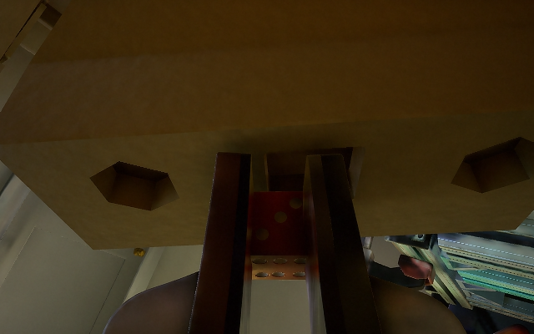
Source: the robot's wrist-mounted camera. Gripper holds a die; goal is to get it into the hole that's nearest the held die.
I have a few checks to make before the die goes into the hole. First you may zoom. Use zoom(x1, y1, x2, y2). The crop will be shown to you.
zoom(100, 44, 390, 334)
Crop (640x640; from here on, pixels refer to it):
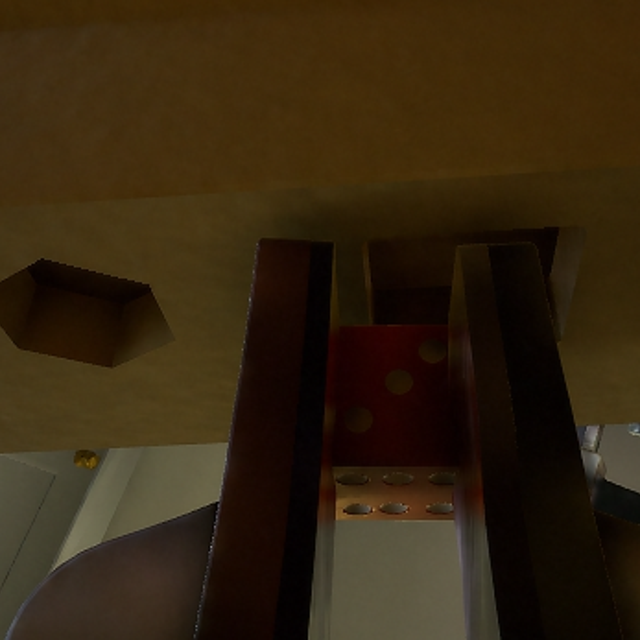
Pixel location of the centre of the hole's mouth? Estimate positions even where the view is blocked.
(469, 296)
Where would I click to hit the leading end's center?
(393, 359)
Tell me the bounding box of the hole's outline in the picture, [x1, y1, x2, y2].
[356, 225, 588, 354]
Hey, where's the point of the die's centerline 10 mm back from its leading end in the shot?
(393, 451)
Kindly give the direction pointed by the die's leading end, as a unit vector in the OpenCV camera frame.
[0.02, -0.80, 0.60]
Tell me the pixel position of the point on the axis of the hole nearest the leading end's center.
(473, 327)
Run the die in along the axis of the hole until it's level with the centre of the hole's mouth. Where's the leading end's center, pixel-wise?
(392, 329)
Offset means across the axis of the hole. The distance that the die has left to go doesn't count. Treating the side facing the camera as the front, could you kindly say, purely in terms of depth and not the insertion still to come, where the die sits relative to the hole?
Behind it
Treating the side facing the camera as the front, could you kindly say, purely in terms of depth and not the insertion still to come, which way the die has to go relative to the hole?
Toward the front
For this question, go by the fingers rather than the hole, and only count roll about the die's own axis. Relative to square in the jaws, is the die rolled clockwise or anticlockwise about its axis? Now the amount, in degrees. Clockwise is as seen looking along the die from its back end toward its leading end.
Anticlockwise, 2 degrees
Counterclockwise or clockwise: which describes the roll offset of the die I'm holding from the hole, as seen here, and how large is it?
Clockwise, 2°.
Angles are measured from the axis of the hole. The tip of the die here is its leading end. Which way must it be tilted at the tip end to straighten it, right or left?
left
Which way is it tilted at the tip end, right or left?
right
